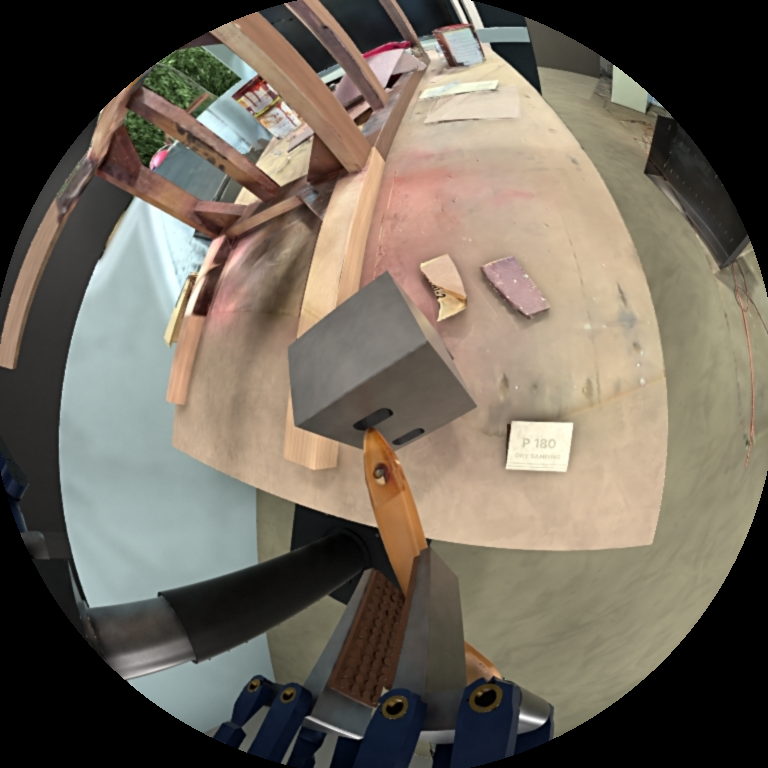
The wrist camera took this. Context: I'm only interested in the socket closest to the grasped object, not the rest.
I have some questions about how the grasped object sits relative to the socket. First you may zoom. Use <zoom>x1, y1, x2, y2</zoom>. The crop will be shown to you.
<zoom>240, 340, 440, 540</zoom>
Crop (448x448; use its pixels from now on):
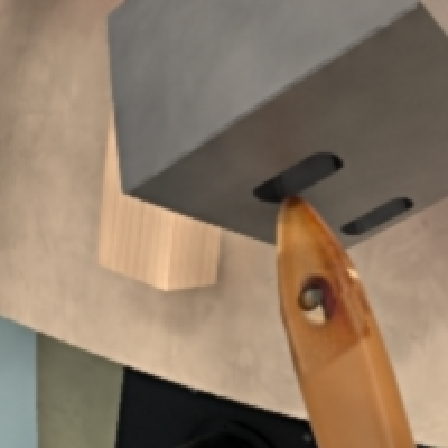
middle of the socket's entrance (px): (297, 178)
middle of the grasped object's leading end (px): (291, 196)
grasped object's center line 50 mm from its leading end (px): (344, 374)
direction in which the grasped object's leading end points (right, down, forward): [-0.25, -0.63, 0.73]
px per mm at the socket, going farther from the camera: 1.9
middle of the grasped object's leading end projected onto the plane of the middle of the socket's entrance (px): (289, 191)
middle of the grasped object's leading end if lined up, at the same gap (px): (299, 184)
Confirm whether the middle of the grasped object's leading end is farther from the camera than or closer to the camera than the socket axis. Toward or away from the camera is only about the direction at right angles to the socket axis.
farther
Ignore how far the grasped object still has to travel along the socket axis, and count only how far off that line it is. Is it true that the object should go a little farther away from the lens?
No
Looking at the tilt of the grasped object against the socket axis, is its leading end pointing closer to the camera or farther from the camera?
farther
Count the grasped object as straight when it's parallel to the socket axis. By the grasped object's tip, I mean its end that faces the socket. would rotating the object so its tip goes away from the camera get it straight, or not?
no
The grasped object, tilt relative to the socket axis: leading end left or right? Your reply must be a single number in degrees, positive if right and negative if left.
0
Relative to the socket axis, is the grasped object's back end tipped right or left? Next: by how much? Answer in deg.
0°
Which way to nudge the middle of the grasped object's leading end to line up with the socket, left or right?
right
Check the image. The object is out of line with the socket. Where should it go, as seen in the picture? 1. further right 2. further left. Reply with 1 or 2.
1
